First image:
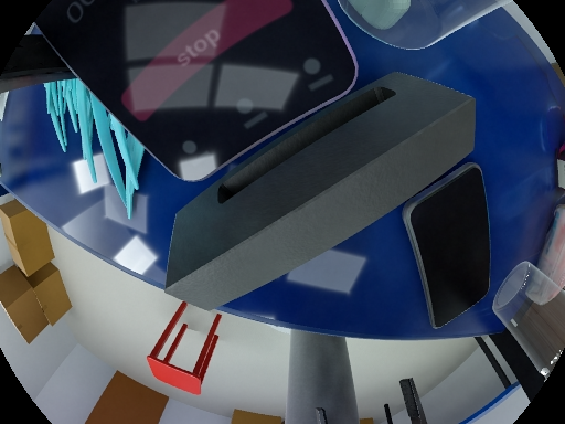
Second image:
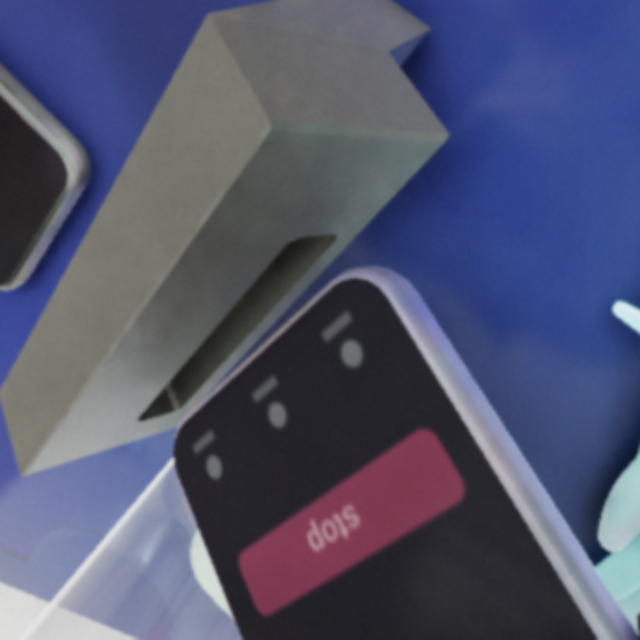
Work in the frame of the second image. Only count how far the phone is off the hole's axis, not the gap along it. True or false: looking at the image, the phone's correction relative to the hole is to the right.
False
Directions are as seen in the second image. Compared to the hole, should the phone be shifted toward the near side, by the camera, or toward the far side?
Toward the far side, 8 mm.
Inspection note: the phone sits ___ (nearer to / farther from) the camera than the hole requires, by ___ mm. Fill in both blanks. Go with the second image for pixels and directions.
Nearer to, 8 mm
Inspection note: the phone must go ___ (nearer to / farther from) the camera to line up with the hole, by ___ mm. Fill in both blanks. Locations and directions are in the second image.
Farther from, 8 mm
